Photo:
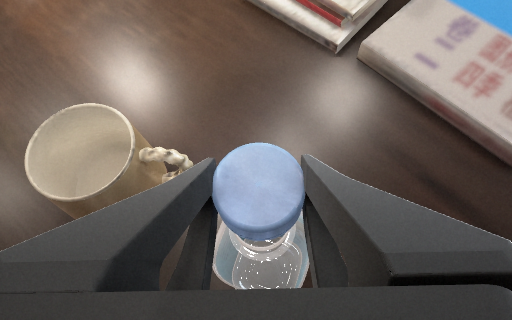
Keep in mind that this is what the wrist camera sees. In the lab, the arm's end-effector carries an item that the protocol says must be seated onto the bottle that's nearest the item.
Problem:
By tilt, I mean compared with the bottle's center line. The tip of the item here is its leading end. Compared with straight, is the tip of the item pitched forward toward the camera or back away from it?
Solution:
The tip is pitched back away from the camera.
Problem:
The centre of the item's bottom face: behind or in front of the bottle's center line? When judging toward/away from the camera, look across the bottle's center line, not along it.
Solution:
in front
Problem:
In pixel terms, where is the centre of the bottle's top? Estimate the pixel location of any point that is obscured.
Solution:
(260,217)
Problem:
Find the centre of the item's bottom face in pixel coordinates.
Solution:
(260,198)
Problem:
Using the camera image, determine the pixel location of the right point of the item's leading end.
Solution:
(302,192)
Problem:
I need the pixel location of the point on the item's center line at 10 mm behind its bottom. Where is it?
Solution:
(258,189)
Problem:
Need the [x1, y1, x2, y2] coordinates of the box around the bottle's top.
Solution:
[230, 188, 291, 247]
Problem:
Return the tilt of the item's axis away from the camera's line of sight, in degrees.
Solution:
16.6
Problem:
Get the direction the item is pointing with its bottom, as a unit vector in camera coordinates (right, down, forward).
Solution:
[0.05, 0.39, 0.92]
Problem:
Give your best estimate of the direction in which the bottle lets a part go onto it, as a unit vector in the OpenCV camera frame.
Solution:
[0.05, 0.43, 0.90]
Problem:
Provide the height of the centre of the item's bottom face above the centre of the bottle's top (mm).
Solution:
30.5
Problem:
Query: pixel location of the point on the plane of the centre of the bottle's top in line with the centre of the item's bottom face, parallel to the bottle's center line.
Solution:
(262,221)
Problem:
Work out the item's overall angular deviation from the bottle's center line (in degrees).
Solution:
2.7
